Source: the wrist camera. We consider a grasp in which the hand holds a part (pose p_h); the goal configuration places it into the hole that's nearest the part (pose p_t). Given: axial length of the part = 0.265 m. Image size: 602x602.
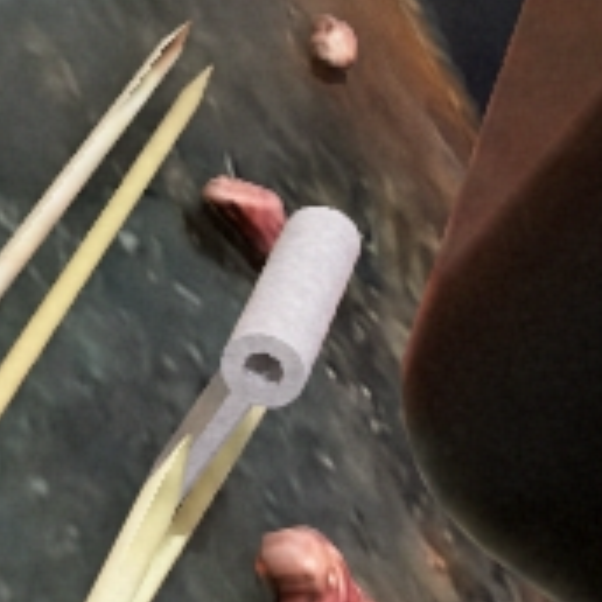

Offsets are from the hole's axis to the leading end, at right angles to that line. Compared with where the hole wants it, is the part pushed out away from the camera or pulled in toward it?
Pushed out
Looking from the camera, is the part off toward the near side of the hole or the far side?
Far side
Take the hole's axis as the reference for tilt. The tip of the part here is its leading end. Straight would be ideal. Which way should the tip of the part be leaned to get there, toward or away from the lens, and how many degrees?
Toward the lens, 4°
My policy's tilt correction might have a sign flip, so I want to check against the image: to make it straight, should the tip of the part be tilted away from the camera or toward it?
The tip should be tilted toward the camera.
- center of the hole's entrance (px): (262, 370)
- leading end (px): (189, 436)
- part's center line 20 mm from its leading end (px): (150, 516)
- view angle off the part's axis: 32°
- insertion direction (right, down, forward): [0.32, -0.52, 0.79]
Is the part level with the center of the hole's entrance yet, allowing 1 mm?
no
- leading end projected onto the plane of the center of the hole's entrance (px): (223, 364)
